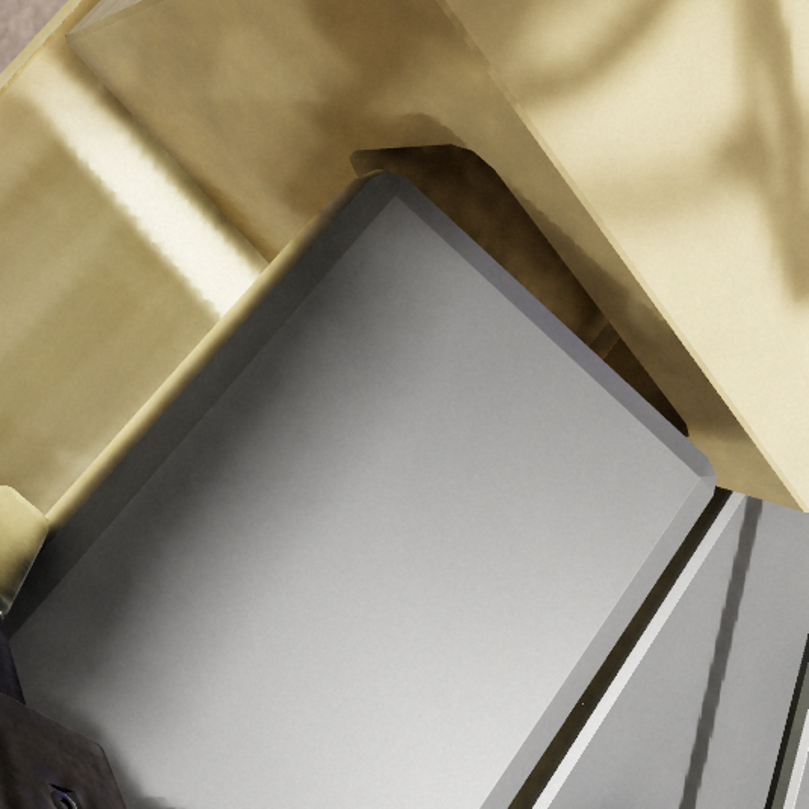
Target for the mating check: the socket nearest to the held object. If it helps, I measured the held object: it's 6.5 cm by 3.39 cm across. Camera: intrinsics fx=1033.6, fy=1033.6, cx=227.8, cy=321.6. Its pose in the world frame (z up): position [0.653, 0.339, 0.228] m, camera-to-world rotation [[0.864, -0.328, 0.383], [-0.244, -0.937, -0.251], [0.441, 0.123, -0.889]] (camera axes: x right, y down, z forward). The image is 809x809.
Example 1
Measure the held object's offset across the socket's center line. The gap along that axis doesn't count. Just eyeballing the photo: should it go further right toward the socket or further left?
It should go further left.
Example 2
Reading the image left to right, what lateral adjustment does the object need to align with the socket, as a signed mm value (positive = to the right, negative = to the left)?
-2.4 mm
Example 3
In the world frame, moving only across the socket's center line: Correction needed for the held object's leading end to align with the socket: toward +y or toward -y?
-y
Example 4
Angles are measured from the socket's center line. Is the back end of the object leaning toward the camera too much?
Yes
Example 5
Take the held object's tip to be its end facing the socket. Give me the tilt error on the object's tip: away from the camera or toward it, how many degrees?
Away from the camera, 4°
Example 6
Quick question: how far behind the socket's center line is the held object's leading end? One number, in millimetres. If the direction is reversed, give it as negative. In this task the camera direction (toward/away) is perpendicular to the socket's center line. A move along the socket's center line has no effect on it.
-12.4
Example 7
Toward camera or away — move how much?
12.4 mm away from the camera.
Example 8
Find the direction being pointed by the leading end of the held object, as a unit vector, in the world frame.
[0.89, 0.44, -0.06]
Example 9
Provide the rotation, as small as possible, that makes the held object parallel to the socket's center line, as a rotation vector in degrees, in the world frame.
[2, -3, 3]
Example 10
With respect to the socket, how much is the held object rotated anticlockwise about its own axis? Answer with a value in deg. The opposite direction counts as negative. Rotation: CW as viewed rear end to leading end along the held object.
21
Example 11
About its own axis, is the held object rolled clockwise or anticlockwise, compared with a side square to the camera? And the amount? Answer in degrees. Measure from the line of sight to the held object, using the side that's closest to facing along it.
clockwise, 15 degrees
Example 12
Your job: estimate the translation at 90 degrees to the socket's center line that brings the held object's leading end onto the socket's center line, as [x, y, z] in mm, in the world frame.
[2.7, -4.8, -11.4]
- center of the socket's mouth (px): (516, 295)
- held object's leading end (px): (508, 331)
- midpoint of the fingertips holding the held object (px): (181, 746)
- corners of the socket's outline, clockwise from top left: (338, 151), (474, 142), (701, 444), (547, 404)
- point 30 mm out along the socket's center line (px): (405, 437)
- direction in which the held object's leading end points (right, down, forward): [0.64, -0.72, 0.29]
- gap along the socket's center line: 10.7 mm
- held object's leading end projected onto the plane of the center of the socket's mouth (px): (549, 278)
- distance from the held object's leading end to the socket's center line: 12.7 mm
